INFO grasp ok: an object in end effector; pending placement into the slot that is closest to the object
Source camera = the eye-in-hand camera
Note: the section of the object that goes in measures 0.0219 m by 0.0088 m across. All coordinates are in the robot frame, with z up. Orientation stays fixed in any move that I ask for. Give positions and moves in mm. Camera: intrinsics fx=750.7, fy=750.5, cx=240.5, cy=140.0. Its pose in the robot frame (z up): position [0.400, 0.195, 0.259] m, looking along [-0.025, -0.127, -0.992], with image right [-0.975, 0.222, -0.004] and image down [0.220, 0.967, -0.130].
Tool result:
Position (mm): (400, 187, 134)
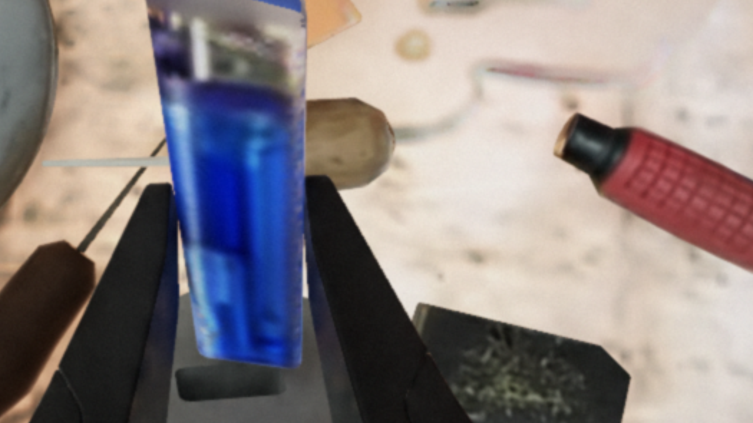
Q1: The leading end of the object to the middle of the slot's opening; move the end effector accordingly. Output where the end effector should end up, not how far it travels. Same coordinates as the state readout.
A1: (405, 193, 129)
